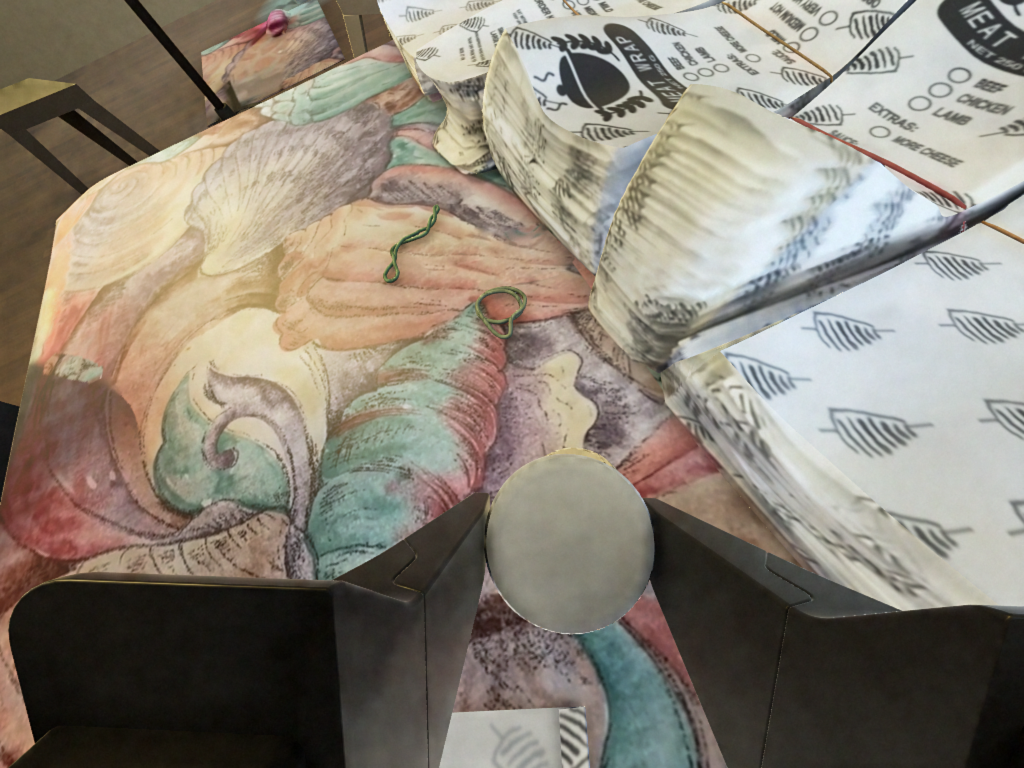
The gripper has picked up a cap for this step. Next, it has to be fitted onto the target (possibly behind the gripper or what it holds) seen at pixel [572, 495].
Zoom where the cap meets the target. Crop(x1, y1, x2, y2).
crop(370, 360, 750, 740)
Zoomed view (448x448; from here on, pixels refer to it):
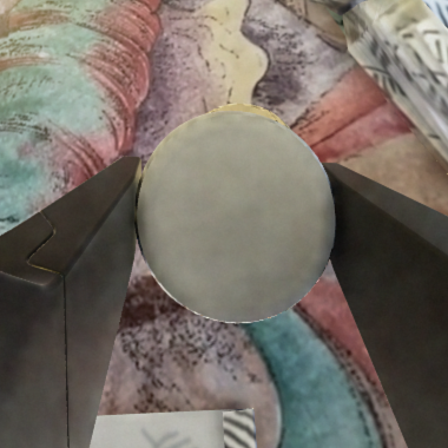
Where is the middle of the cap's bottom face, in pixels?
[231, 206]
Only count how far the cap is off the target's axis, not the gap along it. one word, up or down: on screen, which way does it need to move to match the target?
up
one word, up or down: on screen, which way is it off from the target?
down
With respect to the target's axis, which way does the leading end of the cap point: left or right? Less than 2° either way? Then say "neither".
left
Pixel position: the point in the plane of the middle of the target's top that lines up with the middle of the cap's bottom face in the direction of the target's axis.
[242, 216]
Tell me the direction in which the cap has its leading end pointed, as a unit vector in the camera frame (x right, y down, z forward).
[0.02, 0.17, 0.99]
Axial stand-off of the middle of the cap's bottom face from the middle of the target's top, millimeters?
Can't tell exactly when looking along the axis: about 28 to 44 mm. A side view would settle it.
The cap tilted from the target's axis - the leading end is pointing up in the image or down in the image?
up
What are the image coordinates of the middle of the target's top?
[238, 159]
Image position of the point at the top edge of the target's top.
[234, 104]
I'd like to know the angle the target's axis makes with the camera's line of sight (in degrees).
9.6°
